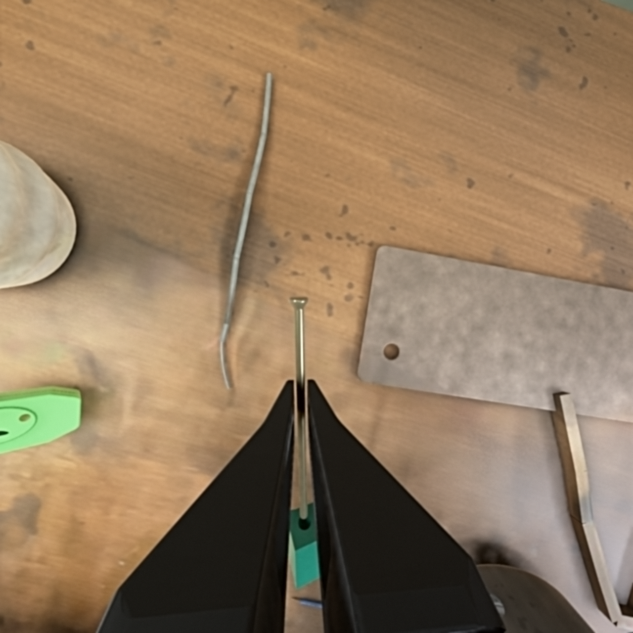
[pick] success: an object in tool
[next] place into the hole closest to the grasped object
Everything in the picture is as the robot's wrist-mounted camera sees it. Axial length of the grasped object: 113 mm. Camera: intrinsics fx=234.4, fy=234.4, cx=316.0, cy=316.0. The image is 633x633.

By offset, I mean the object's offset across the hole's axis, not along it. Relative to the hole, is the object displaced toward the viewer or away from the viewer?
Toward the viewer
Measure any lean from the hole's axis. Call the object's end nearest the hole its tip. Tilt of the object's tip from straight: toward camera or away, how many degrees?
Toward, 2°
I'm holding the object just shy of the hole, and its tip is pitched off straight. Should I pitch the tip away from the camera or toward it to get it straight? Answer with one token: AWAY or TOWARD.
AWAY
